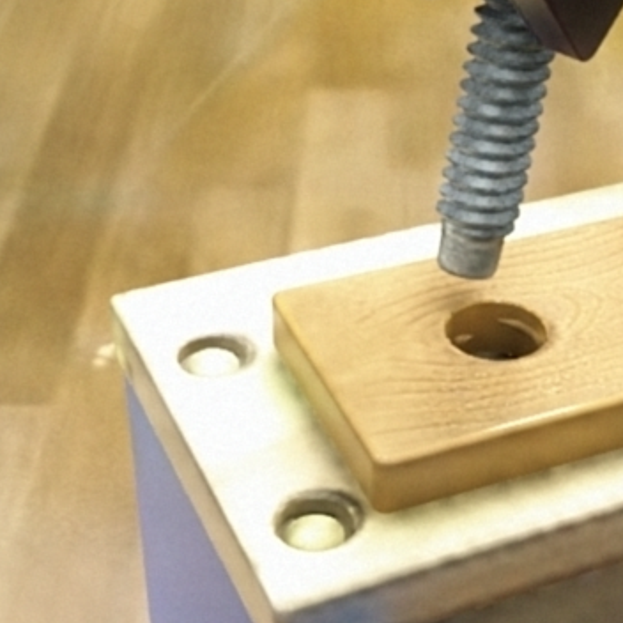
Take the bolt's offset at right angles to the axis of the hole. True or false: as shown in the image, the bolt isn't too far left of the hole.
False
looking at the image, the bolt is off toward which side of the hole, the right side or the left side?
the left side
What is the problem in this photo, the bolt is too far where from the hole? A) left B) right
A
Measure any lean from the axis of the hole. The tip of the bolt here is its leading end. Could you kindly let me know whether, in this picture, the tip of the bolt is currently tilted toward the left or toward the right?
The tip is tilted toward the left.
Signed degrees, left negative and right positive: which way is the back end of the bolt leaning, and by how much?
+8°
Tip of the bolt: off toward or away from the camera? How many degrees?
Toward, 11°
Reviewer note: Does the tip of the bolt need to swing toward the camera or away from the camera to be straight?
The tip needs to swing 11° away from the camera.
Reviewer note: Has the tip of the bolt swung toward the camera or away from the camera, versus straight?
The tip has swung 11° toward the camera.
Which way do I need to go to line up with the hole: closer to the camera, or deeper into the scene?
Closer to the camera.
